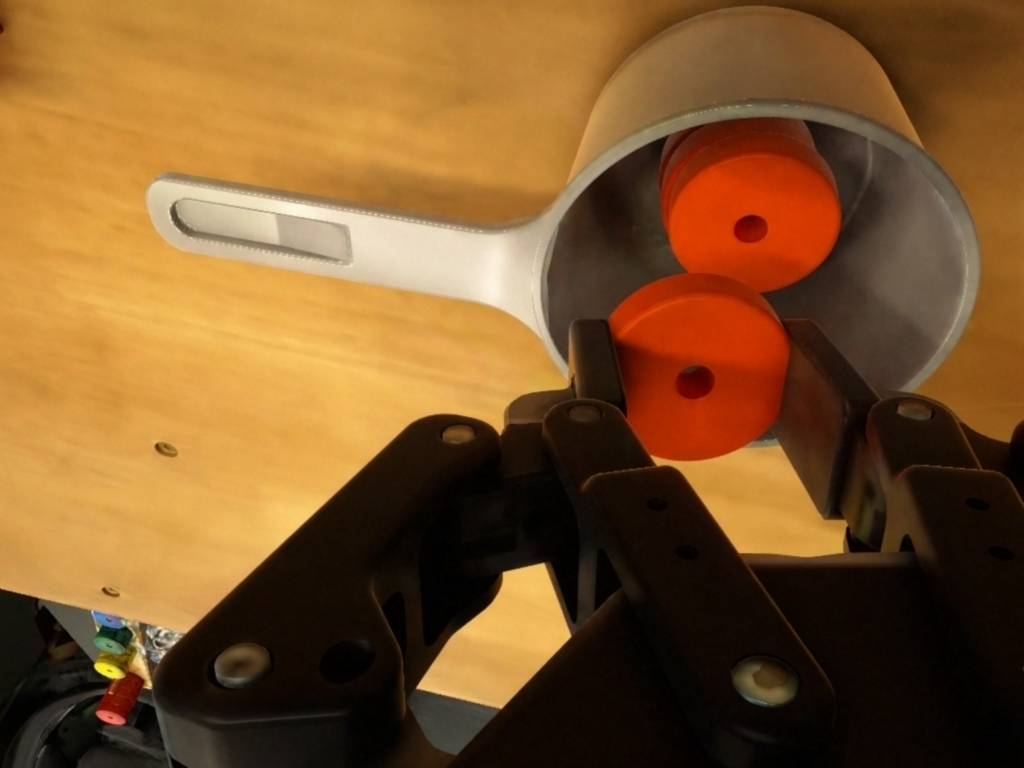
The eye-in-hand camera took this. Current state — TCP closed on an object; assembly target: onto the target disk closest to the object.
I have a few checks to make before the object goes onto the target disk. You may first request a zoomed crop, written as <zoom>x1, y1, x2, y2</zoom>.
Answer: <zoom>370, 0, 910, 540</zoom>
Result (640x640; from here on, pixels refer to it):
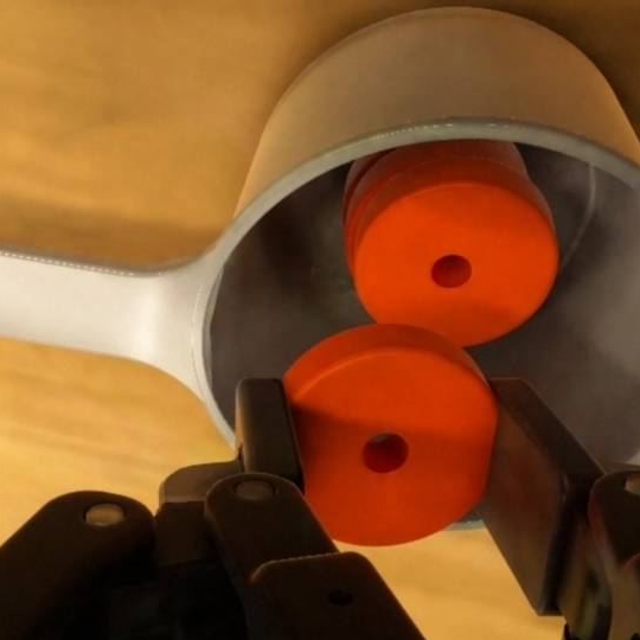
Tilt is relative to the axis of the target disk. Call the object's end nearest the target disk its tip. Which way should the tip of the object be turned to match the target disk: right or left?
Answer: Right
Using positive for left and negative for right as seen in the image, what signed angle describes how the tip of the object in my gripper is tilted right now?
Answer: 11°
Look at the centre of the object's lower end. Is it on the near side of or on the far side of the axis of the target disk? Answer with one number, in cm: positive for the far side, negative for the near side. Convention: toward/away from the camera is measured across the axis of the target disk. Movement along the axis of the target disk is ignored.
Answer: 0.3
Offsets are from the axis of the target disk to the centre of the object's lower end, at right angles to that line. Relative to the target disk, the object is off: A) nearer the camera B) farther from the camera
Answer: B
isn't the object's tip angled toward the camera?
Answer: no
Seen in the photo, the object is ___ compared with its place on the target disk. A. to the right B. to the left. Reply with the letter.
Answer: B
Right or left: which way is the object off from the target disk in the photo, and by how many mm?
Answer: Left, 14 mm
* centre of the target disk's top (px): [453, 271]
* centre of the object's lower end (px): [376, 423]
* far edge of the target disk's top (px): [452, 350]
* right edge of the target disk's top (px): [559, 265]
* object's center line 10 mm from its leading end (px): [387, 455]
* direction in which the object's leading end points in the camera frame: [0.00, -0.52, 0.85]
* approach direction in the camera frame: [0.16, -0.69, 0.70]
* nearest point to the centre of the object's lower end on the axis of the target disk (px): [462, 406]
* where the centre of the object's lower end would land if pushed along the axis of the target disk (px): [380, 289]
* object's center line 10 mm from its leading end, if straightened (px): [375, 465]
